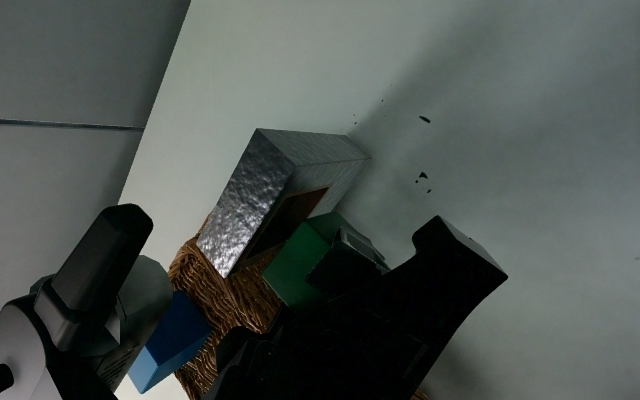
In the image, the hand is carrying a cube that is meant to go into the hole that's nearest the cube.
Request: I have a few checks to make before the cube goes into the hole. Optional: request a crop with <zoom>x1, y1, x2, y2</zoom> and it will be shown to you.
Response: <zoom>220, 140, 380, 300</zoom>
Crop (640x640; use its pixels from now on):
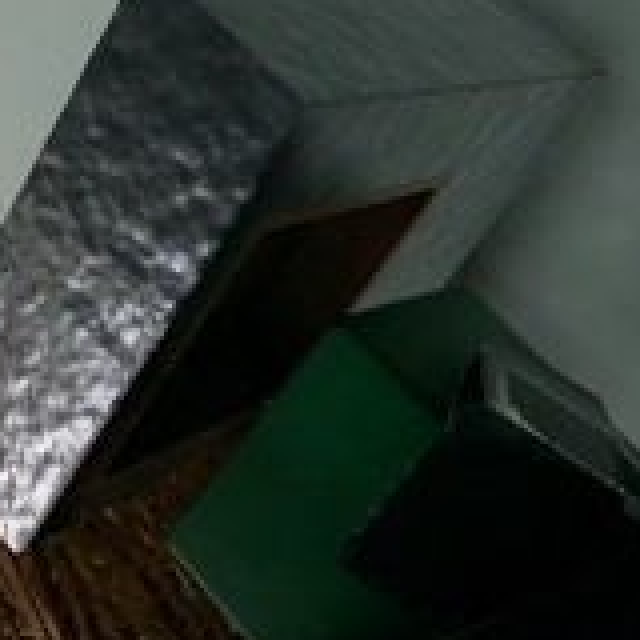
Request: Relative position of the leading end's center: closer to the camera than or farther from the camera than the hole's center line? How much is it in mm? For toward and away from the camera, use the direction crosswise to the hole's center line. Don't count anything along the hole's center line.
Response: Unclear from this view: somewhere between 8.0 mm farther and 18.0 mm farther. I'd look again from closer, or from another side.
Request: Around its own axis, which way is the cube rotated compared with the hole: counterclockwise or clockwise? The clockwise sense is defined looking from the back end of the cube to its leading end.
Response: Clockwise
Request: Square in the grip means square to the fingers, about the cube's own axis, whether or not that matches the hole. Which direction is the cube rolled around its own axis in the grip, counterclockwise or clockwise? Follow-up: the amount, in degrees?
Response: Clockwise, 1 degree
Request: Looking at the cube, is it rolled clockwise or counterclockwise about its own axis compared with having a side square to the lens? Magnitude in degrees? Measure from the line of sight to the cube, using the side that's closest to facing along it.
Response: Counterclockwise, 28 degrees
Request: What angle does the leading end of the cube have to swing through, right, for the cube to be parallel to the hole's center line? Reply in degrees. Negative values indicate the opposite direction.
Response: 0
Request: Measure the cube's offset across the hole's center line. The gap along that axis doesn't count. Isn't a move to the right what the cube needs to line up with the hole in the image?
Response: Yes
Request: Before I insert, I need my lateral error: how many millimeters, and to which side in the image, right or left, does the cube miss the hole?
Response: 3.8 mm, left
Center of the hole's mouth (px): [280, 324]
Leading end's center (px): [320, 399]
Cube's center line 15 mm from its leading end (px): [381, 463]
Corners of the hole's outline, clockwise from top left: [262, 232], [440, 185], [291, 388], [99, 480]
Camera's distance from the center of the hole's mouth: 19.3 cm
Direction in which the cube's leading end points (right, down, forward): [-0.69, -0.67, 0.26]
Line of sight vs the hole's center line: 73 degrees
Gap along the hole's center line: 11.3 mm
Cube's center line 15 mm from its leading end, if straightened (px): [382, 463]
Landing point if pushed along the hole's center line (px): [275, 353]
